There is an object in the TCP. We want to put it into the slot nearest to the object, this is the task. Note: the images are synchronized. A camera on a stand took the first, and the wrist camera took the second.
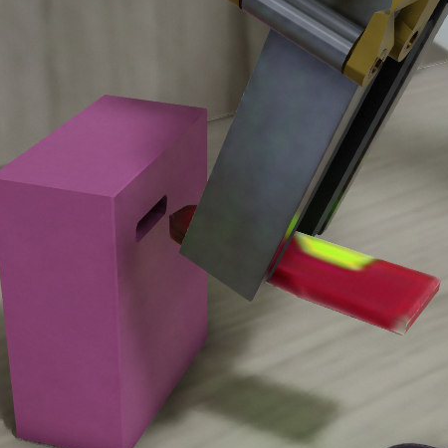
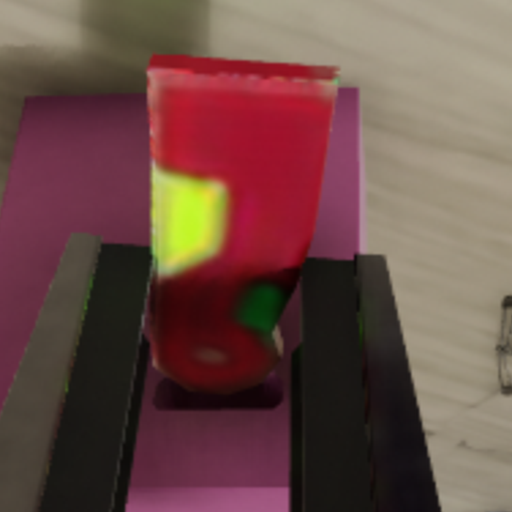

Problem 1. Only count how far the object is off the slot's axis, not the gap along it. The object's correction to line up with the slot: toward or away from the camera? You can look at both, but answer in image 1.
Away

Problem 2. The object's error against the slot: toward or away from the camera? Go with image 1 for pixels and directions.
Toward

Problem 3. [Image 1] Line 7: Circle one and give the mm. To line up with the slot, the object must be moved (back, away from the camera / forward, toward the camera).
Back, away from the camera, 0.8 mm

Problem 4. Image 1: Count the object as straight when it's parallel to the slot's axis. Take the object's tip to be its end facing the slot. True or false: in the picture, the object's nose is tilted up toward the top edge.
True

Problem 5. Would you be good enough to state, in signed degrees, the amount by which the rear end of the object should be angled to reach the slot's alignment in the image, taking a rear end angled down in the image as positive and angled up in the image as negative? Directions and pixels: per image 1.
-9°

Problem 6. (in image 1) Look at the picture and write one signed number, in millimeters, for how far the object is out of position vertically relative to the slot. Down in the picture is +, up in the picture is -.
-1.4 mm

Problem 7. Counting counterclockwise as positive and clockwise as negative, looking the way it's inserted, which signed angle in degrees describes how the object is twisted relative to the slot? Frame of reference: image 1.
2°

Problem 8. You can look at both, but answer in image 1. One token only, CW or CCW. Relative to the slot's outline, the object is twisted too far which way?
CCW

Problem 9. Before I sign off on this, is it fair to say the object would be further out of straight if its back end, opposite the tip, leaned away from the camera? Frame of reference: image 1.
No

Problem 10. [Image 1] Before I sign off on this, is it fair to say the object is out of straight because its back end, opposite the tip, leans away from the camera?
No

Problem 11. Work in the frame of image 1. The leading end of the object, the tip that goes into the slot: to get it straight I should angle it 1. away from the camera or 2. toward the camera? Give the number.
2
